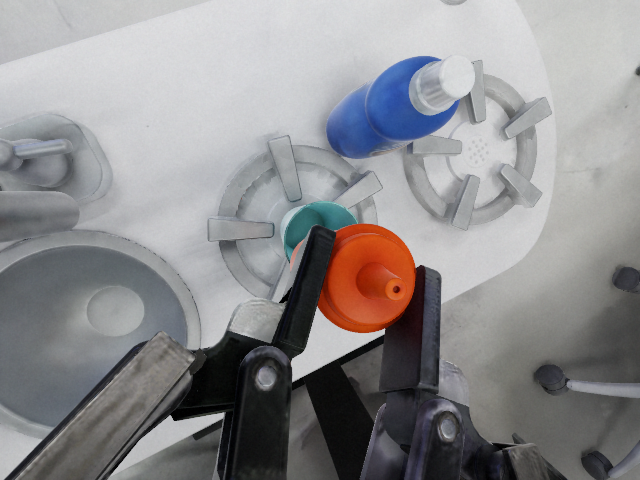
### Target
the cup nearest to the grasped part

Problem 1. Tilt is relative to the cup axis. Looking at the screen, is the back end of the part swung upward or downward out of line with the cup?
upward
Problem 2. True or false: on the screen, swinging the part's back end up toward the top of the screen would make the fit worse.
True
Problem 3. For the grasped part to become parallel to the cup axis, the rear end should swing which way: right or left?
right
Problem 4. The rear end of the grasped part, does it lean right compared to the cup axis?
no
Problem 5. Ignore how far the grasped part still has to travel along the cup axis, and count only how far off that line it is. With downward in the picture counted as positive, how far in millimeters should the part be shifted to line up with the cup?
-12 mm
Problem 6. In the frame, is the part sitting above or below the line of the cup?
Below
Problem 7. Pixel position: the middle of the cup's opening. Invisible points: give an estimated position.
(324, 241)
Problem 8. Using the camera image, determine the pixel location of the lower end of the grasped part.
(320, 264)
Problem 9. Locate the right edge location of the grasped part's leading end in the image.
(349, 263)
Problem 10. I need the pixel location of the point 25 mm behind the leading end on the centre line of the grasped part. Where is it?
(328, 267)
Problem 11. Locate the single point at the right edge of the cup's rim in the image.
(360, 240)
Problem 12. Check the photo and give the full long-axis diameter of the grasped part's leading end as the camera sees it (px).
61
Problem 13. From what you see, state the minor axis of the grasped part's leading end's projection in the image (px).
59
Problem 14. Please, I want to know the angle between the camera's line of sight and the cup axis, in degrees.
16
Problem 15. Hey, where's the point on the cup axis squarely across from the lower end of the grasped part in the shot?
(328, 243)
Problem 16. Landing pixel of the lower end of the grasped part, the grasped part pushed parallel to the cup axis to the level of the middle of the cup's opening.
(316, 261)
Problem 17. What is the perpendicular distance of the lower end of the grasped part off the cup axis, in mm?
13
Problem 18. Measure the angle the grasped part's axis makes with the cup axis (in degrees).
10
